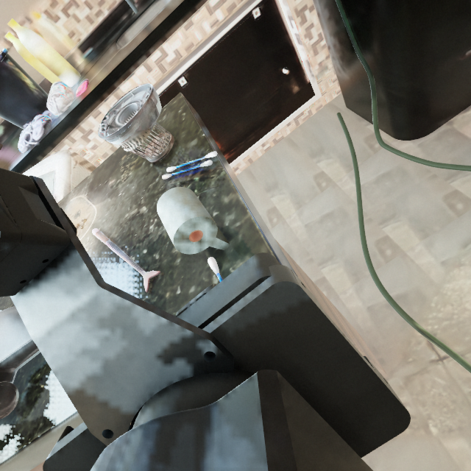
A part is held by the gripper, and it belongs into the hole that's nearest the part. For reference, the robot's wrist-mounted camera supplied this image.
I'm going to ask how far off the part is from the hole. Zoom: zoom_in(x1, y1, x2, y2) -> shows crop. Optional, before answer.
zoom_in(150, 220, 250, 320)
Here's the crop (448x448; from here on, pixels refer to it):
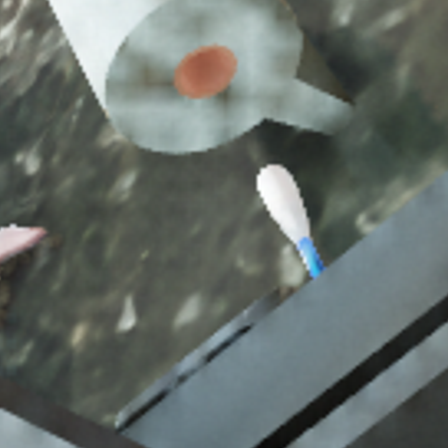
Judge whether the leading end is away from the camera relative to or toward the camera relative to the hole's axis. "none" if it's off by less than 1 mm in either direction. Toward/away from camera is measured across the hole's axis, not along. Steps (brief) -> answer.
Leading end at x=268, y=170, hole at x=205, y=72
Gap along the axis ≈ 29.7 mm
Pushed straight in, it lands at x=204, y=64
Its miss has a component of 6.9 px toward the camera
Scale that way ≈ 4.06 px/mm
Offset = 6.9 / 4.06 = 1.7 mm
Answer: toward
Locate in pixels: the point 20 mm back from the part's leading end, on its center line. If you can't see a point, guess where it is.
x=311, y=258
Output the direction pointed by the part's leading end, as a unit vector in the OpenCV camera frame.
[-0.39, -0.63, 0.67]
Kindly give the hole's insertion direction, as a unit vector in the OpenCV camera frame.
[-0.44, -0.59, 0.68]
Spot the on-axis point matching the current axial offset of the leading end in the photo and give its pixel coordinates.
x=269, y=177
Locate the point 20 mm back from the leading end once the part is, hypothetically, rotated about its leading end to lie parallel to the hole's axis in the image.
x=318, y=252
